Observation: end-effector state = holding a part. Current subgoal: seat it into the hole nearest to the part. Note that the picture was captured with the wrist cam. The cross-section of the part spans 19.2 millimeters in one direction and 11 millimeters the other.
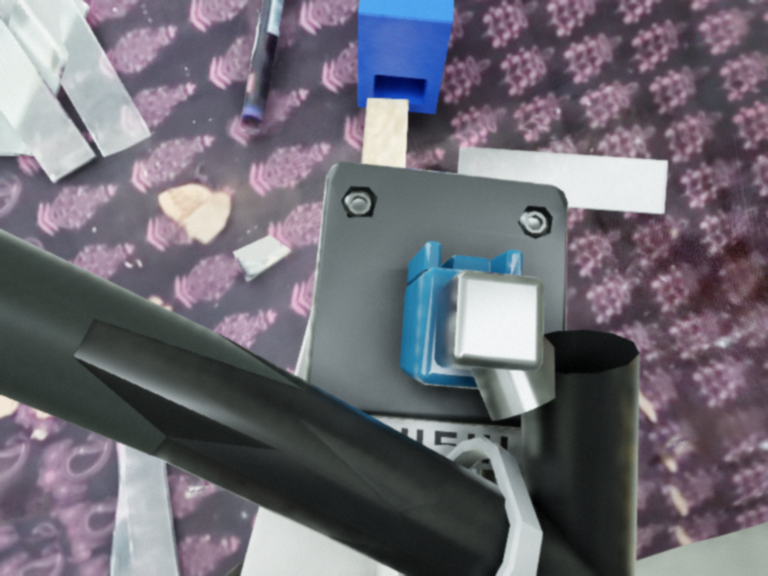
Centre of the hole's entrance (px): x=399, y=90
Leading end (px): x=387, y=106
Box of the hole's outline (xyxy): [372, 74, 428, 104]
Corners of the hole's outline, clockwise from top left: x=373, y=74, x=428, y=79, x=424, y=104, x=372, y=100
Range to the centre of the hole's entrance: 26.9 cm
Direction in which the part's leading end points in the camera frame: [0.06, -0.91, 0.42]
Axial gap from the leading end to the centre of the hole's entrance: 3 mm
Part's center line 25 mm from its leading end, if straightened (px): x=383, y=149
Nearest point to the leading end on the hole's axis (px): x=399, y=94
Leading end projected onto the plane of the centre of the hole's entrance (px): x=388, y=101

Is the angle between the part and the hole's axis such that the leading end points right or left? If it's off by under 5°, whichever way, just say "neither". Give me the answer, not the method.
neither

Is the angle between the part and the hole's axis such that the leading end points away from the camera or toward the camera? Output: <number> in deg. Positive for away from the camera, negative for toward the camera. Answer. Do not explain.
1

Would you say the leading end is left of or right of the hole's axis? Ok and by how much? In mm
Left, 5 mm

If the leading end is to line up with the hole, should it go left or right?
Right

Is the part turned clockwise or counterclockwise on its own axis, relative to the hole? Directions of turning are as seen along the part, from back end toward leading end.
Counterclockwise

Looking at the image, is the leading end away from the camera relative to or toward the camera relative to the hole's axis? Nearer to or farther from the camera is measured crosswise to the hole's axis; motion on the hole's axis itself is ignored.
Away

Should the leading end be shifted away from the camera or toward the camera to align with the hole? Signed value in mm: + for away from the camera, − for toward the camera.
-8
